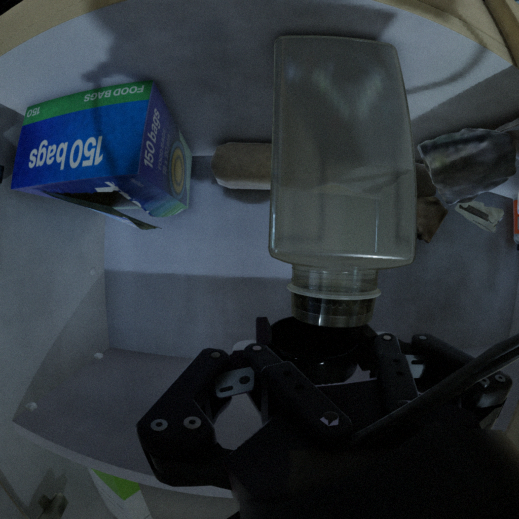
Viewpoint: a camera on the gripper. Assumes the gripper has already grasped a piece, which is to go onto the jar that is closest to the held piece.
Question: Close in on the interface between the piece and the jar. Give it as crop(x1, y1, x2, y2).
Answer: crop(220, 240, 420, 440)
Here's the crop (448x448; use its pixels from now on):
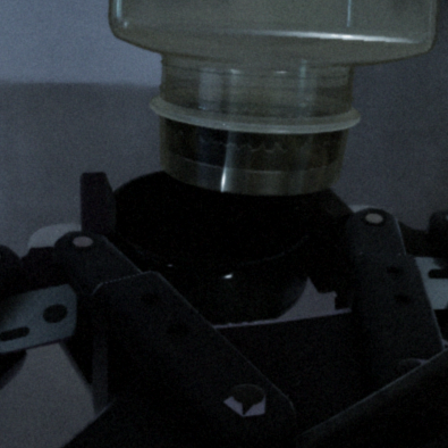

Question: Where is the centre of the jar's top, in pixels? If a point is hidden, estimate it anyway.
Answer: (250, 168)

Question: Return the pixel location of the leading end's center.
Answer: (210, 209)

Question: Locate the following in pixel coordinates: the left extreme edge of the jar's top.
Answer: (159, 161)

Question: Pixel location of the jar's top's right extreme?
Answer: (339, 173)

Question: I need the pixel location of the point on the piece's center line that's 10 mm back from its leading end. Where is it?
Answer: (207, 242)

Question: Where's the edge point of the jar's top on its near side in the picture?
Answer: (250, 195)

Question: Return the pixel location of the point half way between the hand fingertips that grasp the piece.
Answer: (194, 199)

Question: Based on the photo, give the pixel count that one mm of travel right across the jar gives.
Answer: 3.7

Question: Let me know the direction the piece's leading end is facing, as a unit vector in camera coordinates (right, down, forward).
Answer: [-0.01, -0.98, -0.20]

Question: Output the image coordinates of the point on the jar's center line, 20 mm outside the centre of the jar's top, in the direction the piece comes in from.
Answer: (242, 237)

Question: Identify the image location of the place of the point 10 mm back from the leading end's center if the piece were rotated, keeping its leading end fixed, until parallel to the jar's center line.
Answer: (206, 245)

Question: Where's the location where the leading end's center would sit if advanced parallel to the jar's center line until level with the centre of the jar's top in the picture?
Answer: (213, 176)

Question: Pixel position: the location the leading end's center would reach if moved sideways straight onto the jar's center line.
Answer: (247, 198)

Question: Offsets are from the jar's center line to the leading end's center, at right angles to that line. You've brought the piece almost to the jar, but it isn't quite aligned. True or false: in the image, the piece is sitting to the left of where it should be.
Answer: True

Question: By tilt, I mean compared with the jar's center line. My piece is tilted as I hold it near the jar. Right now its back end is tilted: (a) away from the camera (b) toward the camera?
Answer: a

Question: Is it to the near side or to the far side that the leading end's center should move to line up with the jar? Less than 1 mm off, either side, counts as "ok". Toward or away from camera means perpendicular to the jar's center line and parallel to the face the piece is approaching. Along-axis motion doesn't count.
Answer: Far side

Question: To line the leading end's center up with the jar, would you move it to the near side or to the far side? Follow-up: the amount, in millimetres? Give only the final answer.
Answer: Far side, 11 mm

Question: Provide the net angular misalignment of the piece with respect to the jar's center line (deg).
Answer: 8.6°
